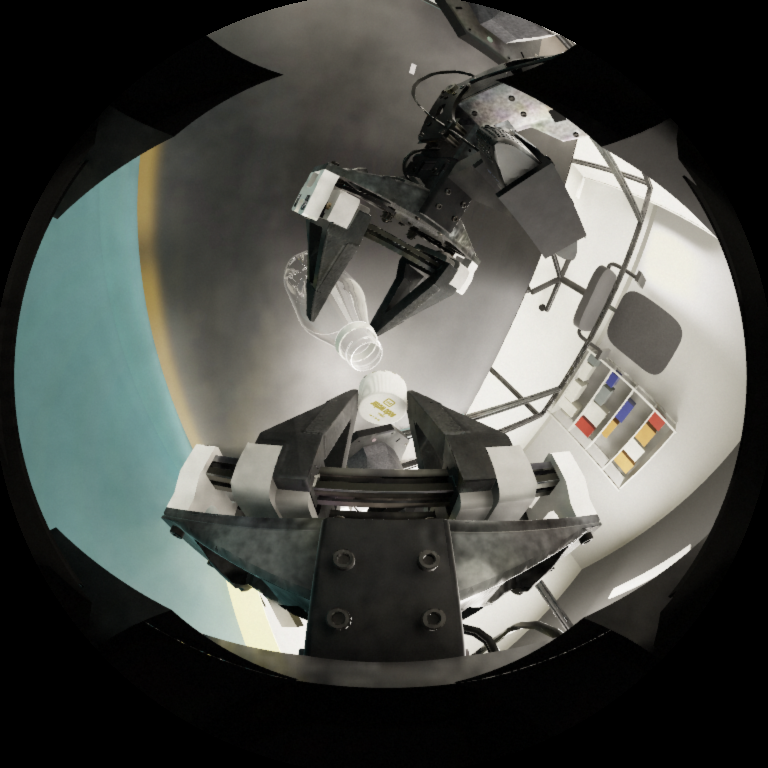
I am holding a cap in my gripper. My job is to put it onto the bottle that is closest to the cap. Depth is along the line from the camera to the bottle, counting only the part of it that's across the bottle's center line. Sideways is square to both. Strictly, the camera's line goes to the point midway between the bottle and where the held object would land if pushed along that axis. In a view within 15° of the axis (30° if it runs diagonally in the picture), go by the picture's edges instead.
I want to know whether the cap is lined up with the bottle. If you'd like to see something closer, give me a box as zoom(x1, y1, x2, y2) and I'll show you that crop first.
zoom(340, 310, 460, 430)
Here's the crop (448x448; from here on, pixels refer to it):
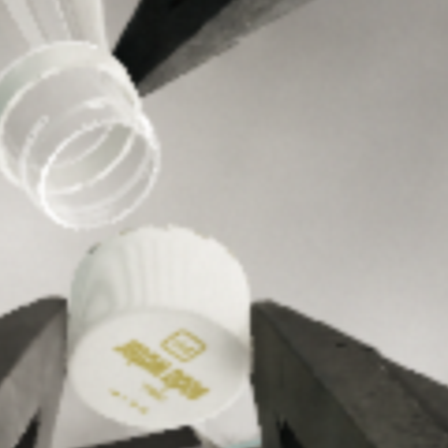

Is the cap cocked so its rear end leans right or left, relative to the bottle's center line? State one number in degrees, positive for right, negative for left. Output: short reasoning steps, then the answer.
Leading end at (159, 293)
10 mm back along its center line: (158, 335)
If it were straight, that would be at (185, 331)
The difference has a component of 23.9 px left
At about 6.1 px/mm, that's 23.9 / 6.1 = 3.9 mm
Its rear end leans asin(3.9 / 10) = 23° that way, so its leading end points right
Answer: -23

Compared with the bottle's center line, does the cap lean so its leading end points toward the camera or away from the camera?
away

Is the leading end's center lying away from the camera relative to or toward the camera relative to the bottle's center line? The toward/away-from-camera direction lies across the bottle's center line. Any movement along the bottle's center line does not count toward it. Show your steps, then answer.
Leading end at (159, 293), bottle at (100, 175)
Gap along the axis ≈ 24.8 mm
Pushed straight on, it lands at (102, 208)
Its miss has a component of 28.0 px away from the camera
Scale that way ≈ 3.92 px/mm
Offset = 28.0 / 3.92 = 7.1 mm
Answer: away
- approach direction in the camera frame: [-0.43, -0.63, 0.65]
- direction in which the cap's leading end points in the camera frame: [0.00, -0.68, 0.73]
